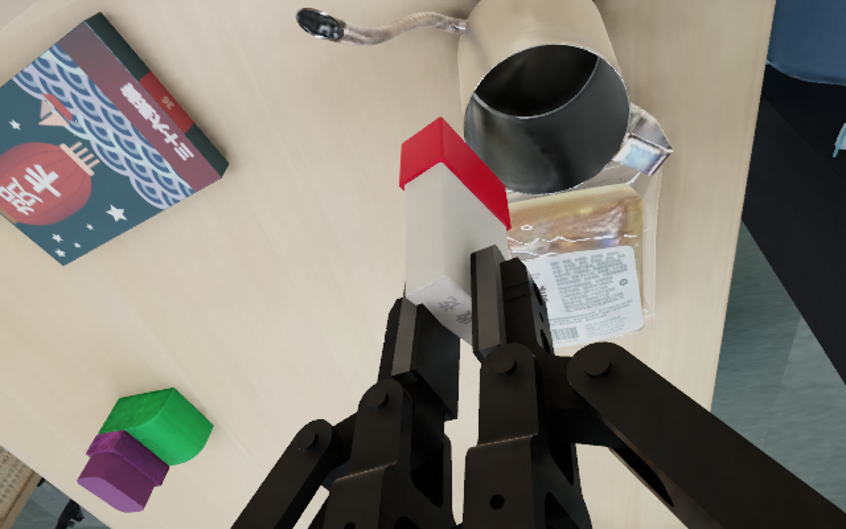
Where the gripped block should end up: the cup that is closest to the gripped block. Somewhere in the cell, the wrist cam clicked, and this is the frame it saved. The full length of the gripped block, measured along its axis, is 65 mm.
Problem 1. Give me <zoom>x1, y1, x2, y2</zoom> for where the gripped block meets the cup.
<zoom>260, 0, 760, 500</zoom>
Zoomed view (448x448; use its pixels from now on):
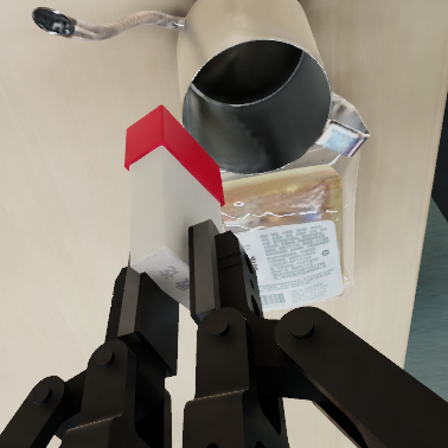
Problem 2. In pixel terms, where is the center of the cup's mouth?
(255, 113)
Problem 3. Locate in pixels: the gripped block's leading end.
(174, 148)
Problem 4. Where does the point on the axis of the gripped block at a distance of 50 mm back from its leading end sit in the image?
(179, 245)
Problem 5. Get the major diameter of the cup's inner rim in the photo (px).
150 px
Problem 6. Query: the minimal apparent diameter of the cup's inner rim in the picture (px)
129 px
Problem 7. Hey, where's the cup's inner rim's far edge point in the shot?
(256, 173)
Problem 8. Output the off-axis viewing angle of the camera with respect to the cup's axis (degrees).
27°
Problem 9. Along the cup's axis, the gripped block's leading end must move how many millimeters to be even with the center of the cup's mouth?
30.1 mm
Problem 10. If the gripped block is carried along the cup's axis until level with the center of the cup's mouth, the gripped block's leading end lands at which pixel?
(176, 113)
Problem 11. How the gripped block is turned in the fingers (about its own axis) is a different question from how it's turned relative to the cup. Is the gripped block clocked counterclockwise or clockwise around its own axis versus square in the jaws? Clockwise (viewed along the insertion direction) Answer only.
Counterclockwise
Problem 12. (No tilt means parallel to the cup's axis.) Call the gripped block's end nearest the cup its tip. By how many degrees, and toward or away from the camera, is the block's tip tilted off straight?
8 degrees, toward the camera.
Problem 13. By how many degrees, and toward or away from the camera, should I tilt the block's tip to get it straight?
8 degrees, away from the camera.
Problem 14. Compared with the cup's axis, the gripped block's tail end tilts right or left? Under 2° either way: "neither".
Right
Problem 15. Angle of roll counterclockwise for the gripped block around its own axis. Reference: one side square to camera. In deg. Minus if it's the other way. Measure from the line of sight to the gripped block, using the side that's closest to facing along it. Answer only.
+34
